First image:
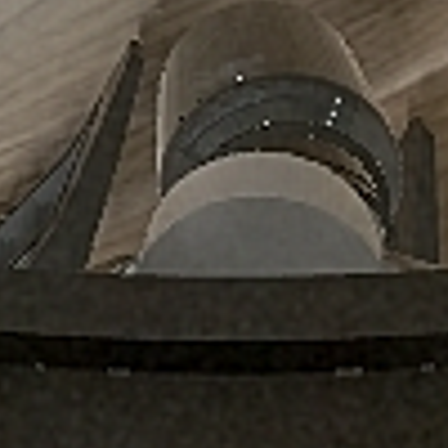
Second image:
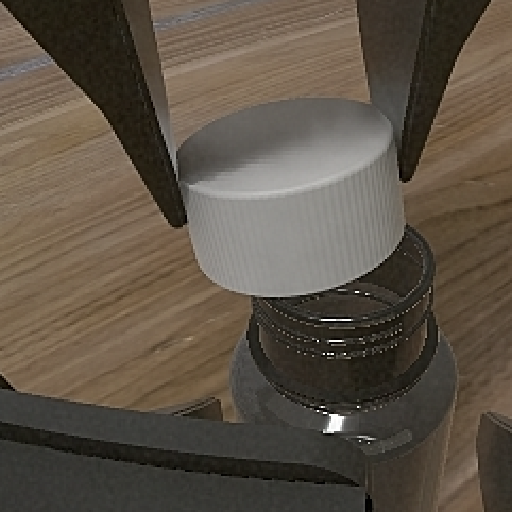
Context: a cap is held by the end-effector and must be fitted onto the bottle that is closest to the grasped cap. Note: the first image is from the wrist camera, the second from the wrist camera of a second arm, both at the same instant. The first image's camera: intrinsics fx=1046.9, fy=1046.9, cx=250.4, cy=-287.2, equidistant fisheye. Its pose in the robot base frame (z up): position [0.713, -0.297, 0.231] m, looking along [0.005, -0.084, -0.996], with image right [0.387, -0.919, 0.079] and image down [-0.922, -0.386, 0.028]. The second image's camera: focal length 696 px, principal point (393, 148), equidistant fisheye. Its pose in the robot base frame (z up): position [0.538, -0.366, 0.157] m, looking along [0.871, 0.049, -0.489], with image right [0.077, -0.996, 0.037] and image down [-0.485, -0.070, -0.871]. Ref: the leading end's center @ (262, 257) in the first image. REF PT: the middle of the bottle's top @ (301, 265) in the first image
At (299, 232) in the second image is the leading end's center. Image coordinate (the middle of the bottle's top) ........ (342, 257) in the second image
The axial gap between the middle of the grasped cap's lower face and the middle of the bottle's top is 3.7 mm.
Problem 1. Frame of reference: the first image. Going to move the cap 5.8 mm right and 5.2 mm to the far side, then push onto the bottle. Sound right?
Not yet. Tilt the cap's rear end 5° right and 7° to the far side, pivoting on its leading end. Then make that move, and guide it straight on.
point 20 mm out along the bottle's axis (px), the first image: (318, 332)
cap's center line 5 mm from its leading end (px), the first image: (261, 271)
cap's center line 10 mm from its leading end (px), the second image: (289, 183)
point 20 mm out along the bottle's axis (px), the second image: (341, 159)
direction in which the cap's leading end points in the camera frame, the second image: [0.10, 0.90, 0.43]
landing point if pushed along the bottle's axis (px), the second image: (300, 249)
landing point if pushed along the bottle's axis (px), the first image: (260, 246)
